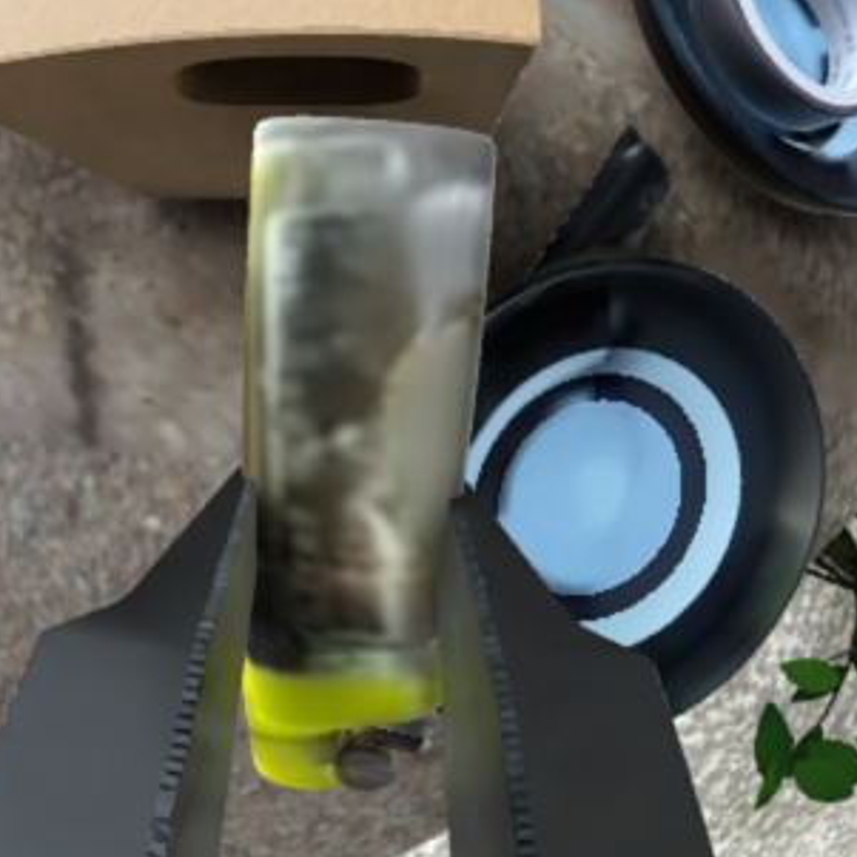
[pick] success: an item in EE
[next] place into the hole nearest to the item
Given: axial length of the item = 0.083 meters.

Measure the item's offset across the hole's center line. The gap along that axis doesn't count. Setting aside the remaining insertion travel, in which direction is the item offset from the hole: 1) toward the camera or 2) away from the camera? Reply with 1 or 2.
1
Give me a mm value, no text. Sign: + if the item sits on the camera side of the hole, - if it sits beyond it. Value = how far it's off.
2.6
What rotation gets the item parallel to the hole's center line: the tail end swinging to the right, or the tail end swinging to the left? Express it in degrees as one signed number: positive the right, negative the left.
0
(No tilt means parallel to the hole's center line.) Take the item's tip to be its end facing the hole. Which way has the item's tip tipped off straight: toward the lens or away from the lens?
Toward the lens, by 8°.
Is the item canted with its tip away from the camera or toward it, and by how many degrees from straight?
Tip toward the camera, 8°
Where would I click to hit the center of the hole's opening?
(295, 83)
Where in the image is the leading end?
(372, 124)
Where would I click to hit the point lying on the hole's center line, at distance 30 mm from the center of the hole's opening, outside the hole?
(280, 363)
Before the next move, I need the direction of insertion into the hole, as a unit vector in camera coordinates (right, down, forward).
[0.05, -1.00, -0.09]
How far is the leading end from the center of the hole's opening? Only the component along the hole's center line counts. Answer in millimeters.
5.2 mm
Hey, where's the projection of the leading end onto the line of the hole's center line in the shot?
(292, 127)
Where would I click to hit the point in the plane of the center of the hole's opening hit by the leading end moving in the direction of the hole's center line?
(374, 78)
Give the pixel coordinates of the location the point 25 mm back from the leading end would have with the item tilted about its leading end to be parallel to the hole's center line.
(361, 370)
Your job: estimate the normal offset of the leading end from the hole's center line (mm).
8.6 mm
